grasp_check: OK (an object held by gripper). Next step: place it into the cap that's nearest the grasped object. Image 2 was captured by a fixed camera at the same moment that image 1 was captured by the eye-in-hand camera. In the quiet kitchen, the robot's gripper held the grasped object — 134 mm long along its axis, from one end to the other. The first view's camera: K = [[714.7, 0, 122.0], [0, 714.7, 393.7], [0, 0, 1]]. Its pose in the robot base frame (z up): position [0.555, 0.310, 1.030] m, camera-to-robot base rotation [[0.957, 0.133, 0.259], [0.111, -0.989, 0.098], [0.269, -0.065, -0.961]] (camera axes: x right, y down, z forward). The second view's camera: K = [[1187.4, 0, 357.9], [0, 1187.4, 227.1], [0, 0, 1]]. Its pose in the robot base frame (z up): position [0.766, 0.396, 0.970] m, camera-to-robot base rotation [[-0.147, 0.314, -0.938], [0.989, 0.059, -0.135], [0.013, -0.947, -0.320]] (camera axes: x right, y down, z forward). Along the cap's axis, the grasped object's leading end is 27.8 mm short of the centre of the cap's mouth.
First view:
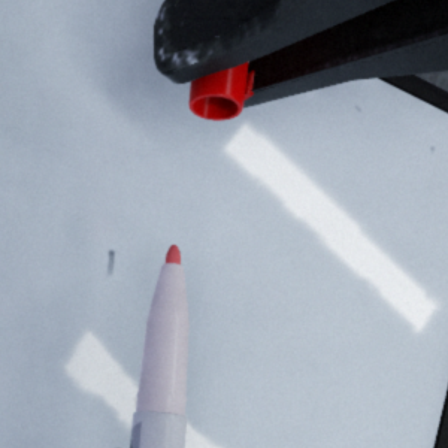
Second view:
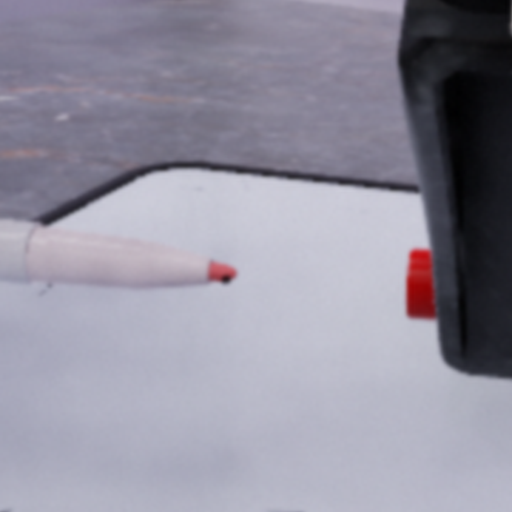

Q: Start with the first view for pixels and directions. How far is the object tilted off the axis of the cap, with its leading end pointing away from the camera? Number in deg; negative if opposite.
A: +3
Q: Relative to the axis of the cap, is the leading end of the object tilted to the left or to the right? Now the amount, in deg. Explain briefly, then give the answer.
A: Leading end at [174, 245]
30 mm back along its center line: [161, 400]
If it were straight, that would be at [156, 400]
The difference has a component of 4.5 px to the right
At about 5.37 px/mm, that's 4.5 / 5.37 = 0.8 mm
Its back end leans asin(0.8 / 30) = 2° that way, so its leading end points to the left
So: 2° left
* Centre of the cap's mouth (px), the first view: [215, 107]
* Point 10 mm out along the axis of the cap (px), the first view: [210, 157]
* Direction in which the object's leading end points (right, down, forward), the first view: [0.09, -0.99, 0.13]
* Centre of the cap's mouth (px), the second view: [410, 283]
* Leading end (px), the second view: [237, 274]
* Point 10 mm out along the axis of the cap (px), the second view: [344, 280]
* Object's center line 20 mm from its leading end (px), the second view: [113, 262]
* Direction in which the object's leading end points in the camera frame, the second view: [0.99, 0.09, -0.11]
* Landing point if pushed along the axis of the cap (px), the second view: [413, 283]
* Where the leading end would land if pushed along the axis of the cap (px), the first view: [190, 106]
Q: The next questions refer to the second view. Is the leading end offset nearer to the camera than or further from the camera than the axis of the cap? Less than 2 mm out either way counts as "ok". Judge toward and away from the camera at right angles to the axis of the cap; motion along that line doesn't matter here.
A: Further
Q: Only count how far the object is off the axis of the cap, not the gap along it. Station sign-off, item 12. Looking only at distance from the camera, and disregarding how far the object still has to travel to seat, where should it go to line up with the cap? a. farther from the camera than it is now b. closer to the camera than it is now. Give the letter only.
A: b
